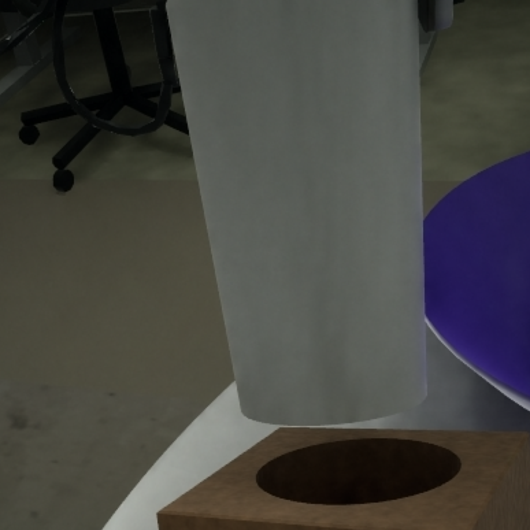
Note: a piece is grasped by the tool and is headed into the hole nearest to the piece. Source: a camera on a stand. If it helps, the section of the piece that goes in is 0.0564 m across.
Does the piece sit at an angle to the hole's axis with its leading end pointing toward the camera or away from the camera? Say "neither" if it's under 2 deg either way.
neither
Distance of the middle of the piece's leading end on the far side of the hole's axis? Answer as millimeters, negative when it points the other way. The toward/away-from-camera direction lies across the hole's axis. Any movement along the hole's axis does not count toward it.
+0.7
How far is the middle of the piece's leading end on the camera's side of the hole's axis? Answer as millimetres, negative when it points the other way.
-0.7
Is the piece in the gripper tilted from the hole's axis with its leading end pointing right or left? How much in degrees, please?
0 deg
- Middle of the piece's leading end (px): [332, 400]
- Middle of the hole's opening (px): [356, 468]
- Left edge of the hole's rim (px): [255, 476]
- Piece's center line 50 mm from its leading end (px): [313, 223]
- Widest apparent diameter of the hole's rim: 206 px
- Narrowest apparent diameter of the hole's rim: 65 px
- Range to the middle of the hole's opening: 26.3 cm
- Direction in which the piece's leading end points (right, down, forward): [0.12, 0.98, 0.14]
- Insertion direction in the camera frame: [0.13, 0.98, 0.14]
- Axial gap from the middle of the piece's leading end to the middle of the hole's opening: 20.2 mm
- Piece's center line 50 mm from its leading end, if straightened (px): [312, 224]
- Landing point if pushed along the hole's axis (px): [339, 468]
